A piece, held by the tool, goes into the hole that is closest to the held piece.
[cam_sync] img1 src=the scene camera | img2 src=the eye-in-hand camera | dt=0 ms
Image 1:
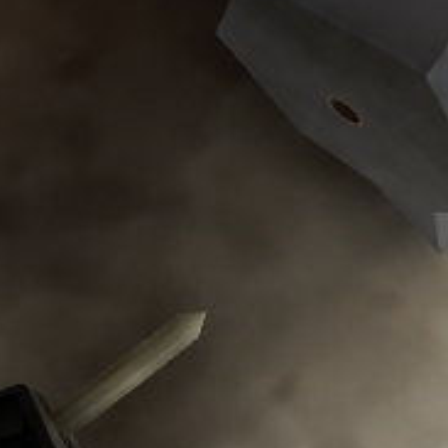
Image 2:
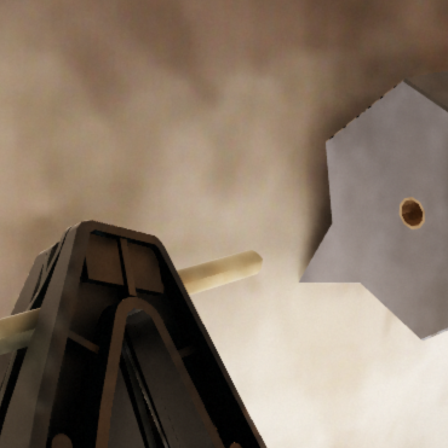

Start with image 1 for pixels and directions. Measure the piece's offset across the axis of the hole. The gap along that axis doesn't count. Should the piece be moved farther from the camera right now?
No

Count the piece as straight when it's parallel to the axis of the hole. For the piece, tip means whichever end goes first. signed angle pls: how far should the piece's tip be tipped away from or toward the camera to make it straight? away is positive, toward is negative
-11°

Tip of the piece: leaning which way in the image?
Right

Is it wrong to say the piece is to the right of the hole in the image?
No

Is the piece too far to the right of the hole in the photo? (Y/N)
Y
